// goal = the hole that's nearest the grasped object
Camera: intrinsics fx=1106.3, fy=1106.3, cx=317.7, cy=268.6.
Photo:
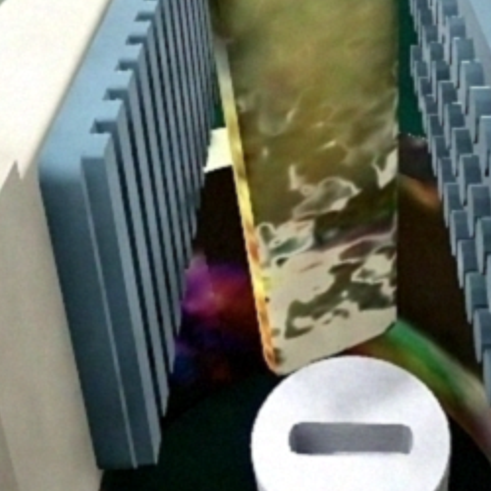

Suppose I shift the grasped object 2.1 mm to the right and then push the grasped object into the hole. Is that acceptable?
Not yet. Roll the grasped object 27 degrees clockwise, as seen from its top. Then make that move, and slide it straight in.
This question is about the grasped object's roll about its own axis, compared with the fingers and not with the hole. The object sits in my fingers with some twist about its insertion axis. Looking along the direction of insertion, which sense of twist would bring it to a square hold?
Clockwise
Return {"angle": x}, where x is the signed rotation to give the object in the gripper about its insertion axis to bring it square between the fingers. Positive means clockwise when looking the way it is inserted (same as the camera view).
{"angle": 23}
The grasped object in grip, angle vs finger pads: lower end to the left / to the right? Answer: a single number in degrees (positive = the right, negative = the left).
0
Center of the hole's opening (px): (350, 439)
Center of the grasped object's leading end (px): (331, 343)
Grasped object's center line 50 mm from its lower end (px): (311, 87)
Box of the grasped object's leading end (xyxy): [266, 309, 395, 379]
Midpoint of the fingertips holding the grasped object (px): (308, 1)
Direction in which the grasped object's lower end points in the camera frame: [0.05, 0.60, 0.80]
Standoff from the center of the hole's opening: 29.2 mm
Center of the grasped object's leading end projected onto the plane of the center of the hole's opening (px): (338, 442)
